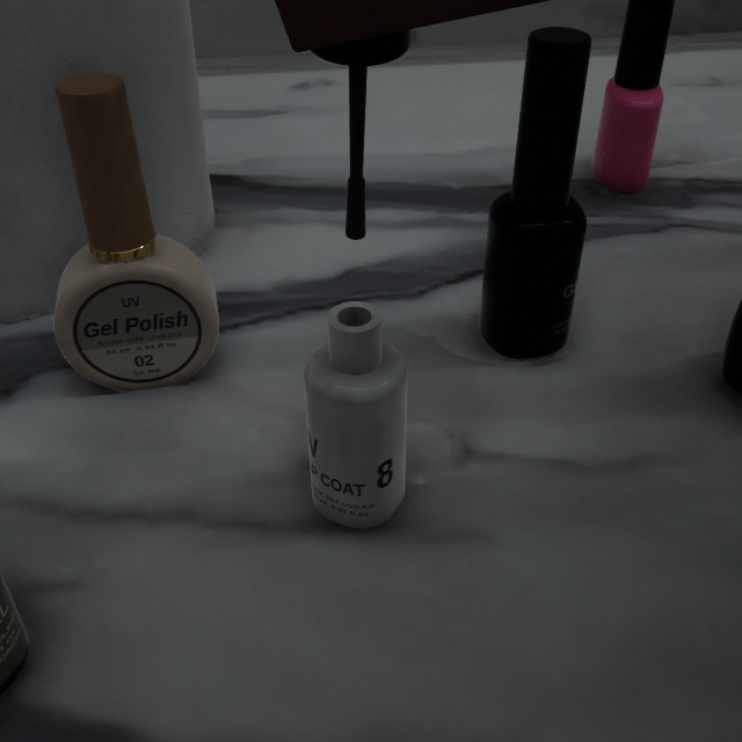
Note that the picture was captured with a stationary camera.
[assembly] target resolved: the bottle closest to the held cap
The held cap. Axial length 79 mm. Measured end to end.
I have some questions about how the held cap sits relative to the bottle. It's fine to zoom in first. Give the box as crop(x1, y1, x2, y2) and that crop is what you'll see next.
crop(180, 80, 510, 410)
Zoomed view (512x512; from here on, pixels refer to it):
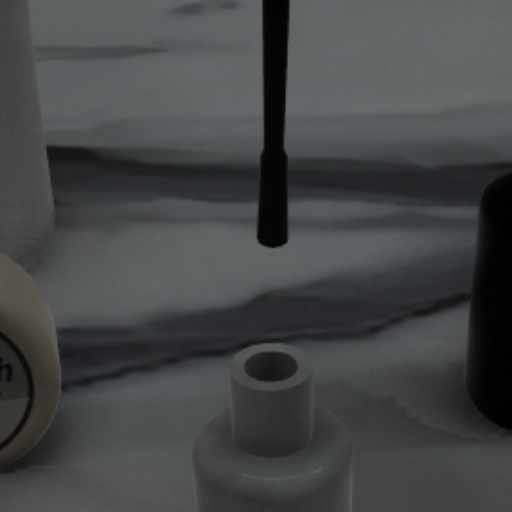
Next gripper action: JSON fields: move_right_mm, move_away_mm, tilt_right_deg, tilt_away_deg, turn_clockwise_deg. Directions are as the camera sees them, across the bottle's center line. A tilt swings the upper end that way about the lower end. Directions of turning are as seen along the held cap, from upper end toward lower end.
{"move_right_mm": -0.6, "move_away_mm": -2.0, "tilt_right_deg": -2, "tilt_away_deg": 7, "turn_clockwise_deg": 0}
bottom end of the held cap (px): x=272, y=238
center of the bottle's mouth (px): x=270, y=366
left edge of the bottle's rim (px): x=243, y=366
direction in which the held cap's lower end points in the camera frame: [-0.02, 0.71, 0.71]
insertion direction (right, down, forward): [0.01, 0.79, 0.62]
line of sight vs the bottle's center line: 55.4°
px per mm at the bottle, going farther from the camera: 4.3
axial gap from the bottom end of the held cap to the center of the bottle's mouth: 18.0 mm
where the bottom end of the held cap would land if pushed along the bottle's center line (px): x=275, y=357
